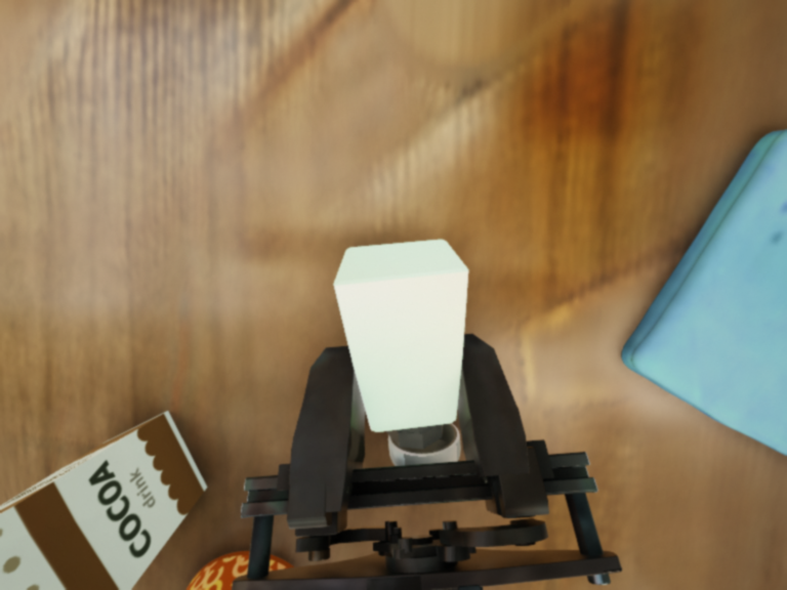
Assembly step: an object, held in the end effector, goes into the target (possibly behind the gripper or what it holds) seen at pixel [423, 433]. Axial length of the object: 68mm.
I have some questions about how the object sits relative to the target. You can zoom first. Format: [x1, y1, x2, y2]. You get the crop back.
[240, 160, 540, 460]
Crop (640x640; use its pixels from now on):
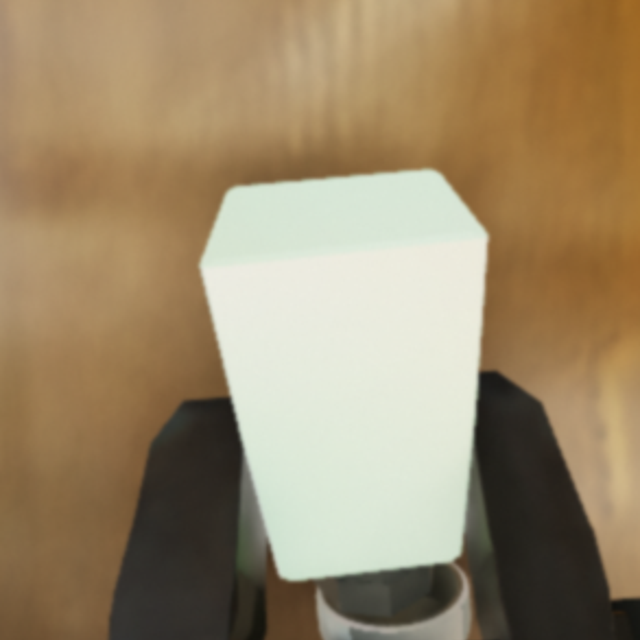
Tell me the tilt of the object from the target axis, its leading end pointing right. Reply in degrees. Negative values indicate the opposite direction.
0
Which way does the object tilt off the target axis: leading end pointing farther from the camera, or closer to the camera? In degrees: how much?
15 degrees farther
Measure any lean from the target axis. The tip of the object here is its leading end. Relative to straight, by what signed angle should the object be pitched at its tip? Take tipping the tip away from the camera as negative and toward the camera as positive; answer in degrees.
+15°
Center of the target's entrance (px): [391, 583]
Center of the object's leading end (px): [374, 568]
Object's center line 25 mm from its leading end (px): [364, 453]
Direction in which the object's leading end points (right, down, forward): [0.09, 0.91, 0.40]
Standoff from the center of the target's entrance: 3.4 mm
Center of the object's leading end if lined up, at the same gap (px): [390, 566]
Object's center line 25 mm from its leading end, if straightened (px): [363, 435]
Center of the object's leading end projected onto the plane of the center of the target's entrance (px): [375, 585]
